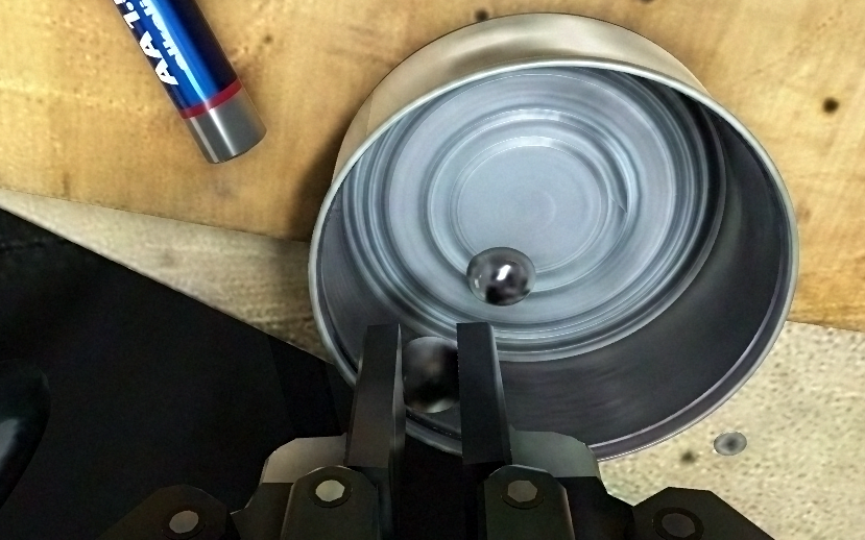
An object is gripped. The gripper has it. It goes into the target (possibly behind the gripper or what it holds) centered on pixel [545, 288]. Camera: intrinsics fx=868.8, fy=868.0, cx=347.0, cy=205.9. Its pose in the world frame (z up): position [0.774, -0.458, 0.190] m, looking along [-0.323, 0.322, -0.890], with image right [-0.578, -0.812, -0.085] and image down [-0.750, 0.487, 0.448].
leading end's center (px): [429, 372]
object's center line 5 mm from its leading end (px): [429, 384]
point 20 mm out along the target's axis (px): [560, 355]
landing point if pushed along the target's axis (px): [429, 353]
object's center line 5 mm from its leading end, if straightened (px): [429, 389]
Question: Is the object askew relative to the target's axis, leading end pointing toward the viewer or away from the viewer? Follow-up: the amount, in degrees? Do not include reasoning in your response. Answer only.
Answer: 11° away
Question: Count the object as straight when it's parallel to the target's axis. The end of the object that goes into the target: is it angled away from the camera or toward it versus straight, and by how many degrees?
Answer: Away from the camera, 11°
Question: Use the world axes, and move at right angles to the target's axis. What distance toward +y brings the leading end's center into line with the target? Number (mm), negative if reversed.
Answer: -25.5
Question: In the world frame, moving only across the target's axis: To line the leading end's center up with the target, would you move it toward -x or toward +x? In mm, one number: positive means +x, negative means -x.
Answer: +1.1
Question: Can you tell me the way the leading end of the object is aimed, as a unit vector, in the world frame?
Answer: [-0.17, 0.09, -0.98]
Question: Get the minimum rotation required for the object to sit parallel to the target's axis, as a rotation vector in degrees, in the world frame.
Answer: [-5, -10, 0]
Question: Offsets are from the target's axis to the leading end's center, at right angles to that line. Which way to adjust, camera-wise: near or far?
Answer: Near.
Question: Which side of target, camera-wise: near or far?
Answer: Far.
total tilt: 11°
